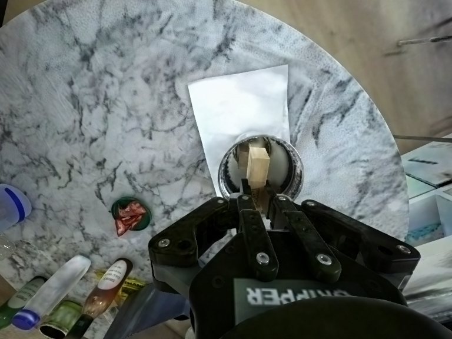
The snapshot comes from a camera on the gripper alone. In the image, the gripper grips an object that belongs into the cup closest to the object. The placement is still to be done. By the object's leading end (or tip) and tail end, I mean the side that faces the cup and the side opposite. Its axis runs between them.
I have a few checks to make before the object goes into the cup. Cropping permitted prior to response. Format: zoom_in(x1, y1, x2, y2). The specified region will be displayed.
zoom_in(170, 90, 350, 270)
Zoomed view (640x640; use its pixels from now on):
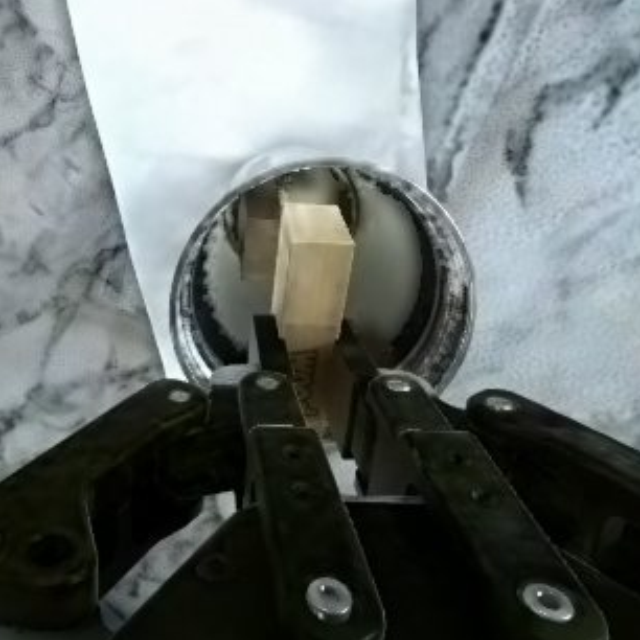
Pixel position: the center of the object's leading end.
(295, 322)
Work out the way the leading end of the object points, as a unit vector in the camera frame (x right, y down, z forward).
[0.04, -0.47, 0.88]
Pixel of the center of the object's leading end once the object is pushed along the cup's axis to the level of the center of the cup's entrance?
(292, 307)
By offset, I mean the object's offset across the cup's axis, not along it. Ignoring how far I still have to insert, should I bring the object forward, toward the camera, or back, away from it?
I should bring it back.
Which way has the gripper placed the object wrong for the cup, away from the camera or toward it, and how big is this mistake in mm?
Toward the camera, 5.5 mm.
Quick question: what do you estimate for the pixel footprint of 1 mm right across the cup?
3.3
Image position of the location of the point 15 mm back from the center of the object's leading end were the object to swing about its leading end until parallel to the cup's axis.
(299, 346)
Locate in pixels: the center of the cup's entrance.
(320, 317)
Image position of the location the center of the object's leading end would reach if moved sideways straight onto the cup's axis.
(324, 333)
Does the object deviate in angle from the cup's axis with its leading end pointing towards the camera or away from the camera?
towards
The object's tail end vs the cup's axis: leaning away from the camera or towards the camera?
away
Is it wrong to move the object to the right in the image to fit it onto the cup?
No
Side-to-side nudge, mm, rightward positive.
7.8 mm
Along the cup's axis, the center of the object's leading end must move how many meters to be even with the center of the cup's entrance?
0.0109 m
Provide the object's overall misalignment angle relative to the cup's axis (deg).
6
